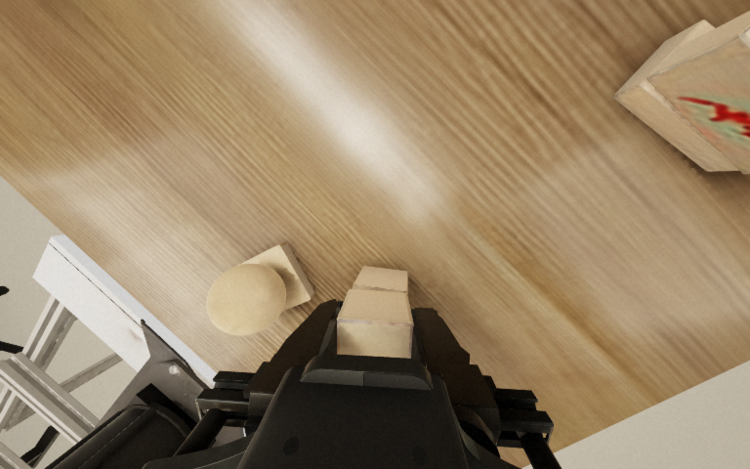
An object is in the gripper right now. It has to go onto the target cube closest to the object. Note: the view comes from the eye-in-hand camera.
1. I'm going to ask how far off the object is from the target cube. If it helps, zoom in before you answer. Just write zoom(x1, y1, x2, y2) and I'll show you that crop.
zoom(310, 250, 430, 370)
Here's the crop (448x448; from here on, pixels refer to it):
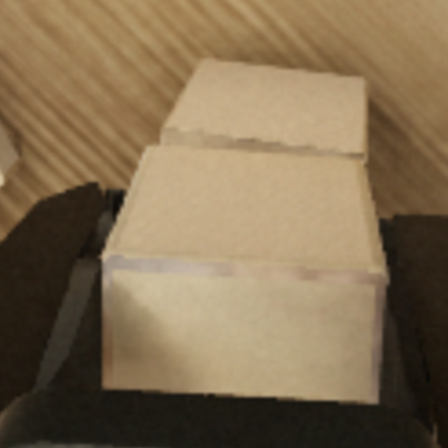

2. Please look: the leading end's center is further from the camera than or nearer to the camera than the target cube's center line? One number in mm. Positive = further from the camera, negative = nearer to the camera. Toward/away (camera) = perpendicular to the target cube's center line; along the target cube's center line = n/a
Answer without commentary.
+0.4

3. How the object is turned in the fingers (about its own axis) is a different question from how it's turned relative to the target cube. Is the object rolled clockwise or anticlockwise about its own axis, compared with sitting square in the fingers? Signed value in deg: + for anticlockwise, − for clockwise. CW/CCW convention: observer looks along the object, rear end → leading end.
-1.7

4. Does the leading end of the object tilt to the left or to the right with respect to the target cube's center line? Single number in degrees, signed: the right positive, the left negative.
-5.0

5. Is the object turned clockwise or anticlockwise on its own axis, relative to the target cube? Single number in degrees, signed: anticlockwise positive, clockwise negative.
+1.0

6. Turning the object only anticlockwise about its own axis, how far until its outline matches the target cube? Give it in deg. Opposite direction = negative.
-1.0

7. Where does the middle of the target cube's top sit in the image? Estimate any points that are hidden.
[254, 229]

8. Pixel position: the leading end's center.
[251, 252]

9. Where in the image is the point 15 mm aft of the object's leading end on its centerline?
[246, 316]

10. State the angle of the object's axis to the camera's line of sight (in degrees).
29.6 degrees

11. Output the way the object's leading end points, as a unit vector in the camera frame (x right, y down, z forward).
[0.05, -0.15, 0.99]

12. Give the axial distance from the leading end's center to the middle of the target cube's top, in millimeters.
5.4 mm

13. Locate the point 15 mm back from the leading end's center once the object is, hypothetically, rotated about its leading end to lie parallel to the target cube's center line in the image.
[234, 321]

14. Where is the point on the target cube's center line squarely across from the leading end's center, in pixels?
[249, 249]

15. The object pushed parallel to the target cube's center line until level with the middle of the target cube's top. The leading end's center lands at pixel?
[256, 231]
